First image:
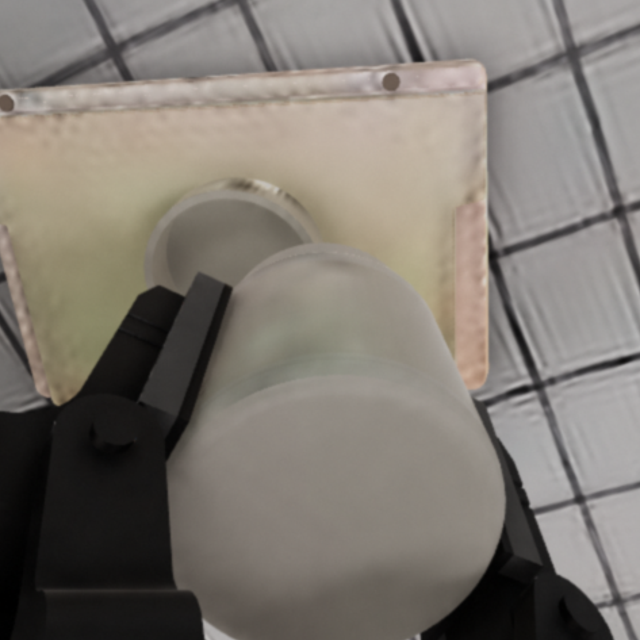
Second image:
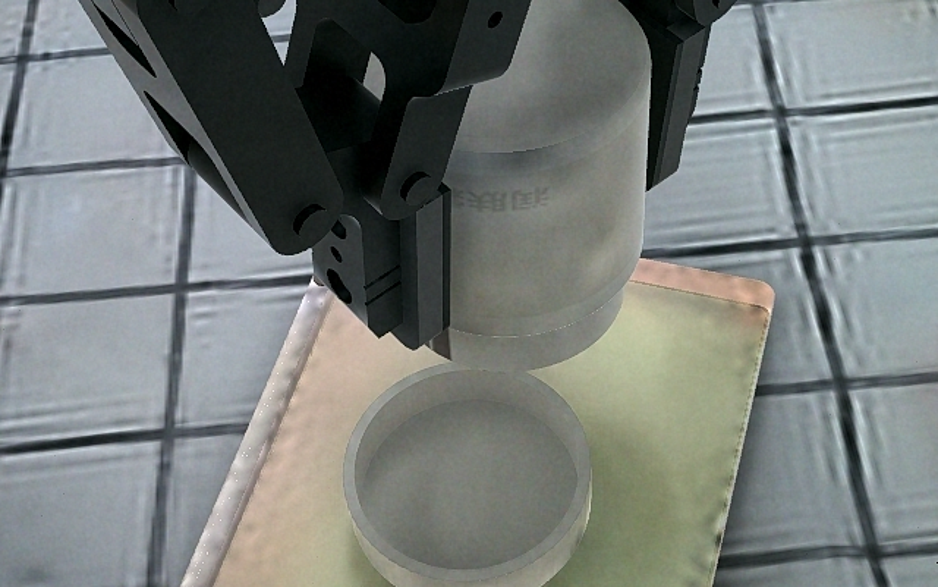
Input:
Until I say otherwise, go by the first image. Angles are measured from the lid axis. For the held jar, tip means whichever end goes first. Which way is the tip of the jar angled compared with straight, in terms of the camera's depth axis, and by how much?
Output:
Away from the camera, 4°
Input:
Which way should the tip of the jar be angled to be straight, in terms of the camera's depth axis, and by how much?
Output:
Toward the camera, 4°
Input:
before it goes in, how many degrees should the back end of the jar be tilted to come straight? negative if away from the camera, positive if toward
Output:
-4°
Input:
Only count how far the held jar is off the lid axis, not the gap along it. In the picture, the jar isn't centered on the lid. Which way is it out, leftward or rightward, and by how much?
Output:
Rightward, 24.3 mm
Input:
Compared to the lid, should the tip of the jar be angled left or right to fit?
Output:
Right.
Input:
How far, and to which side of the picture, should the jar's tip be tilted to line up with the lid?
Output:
6° to the right
